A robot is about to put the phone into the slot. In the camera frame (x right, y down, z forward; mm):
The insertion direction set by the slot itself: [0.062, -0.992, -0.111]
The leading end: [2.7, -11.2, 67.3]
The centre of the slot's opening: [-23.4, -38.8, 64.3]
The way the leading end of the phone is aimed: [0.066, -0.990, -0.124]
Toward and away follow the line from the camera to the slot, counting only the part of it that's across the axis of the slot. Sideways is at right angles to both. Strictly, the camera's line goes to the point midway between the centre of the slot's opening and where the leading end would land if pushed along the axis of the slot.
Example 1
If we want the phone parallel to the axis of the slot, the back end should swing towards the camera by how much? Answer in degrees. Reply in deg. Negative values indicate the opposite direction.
0.8
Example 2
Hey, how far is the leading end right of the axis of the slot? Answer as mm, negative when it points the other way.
27.3
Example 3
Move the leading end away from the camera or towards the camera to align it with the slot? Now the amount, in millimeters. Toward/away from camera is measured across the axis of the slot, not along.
Away, 4.7 mm
